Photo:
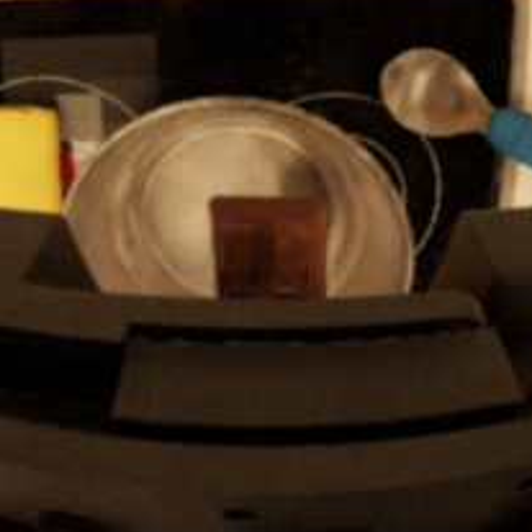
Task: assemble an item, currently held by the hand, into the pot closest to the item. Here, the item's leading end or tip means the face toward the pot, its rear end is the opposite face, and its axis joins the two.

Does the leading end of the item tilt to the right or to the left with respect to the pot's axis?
right

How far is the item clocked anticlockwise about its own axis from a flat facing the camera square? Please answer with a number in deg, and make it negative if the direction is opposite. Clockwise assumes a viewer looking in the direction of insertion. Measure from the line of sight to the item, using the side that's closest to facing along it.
11

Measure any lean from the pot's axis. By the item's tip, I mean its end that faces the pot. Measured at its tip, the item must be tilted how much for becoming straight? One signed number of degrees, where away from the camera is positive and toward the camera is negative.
-4°

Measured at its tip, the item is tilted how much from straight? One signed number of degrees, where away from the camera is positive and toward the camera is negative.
+4°

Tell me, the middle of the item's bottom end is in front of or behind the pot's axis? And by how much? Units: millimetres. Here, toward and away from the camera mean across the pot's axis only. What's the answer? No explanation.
behind, 3 mm

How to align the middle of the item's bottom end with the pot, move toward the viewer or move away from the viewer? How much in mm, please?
toward, 3 mm
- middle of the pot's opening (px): (234, 280)
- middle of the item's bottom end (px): (270, 301)
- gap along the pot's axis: 8 mm
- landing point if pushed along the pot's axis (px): (269, 287)
